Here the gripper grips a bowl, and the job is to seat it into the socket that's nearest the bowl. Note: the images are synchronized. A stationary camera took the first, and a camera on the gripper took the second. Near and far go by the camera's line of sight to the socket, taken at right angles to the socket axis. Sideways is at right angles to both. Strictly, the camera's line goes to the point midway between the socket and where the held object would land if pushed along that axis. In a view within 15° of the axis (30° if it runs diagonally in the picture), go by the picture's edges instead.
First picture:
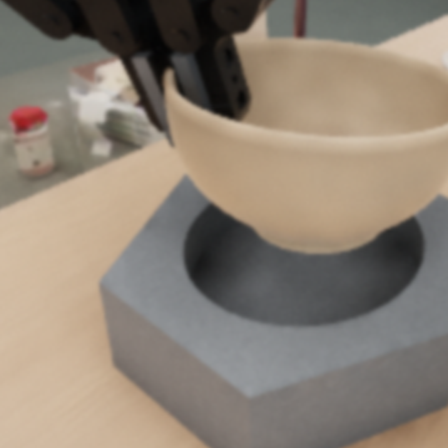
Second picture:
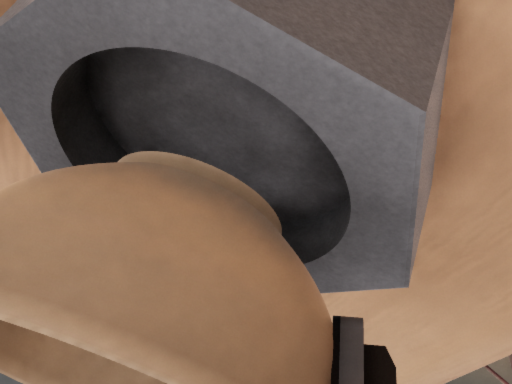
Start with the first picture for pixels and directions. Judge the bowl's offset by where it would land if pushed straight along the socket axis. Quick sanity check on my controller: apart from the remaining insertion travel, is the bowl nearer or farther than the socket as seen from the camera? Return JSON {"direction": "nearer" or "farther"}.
{"direction": "farther"}
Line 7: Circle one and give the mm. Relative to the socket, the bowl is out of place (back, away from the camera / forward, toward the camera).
Back, away from the camera, 9.3 mm
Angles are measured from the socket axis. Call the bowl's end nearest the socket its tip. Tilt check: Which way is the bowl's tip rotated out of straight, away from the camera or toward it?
The tip is rotated 6° toward the camera.
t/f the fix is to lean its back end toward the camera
true
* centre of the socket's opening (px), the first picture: [309, 236]
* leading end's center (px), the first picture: [318, 215]
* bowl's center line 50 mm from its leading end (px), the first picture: [328, 86]
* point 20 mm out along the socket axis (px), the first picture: [311, 190]
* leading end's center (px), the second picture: [196, 206]
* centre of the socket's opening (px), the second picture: [195, 177]
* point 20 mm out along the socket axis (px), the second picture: [163, 238]
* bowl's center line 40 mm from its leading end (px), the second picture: [134, 345]
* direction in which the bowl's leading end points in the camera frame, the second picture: [0.32, -0.82, 0.48]
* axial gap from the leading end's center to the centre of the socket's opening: 2.6 mm
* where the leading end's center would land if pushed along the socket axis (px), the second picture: [200, 199]
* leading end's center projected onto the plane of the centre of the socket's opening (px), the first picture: [318, 220]
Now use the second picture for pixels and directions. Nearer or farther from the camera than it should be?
farther
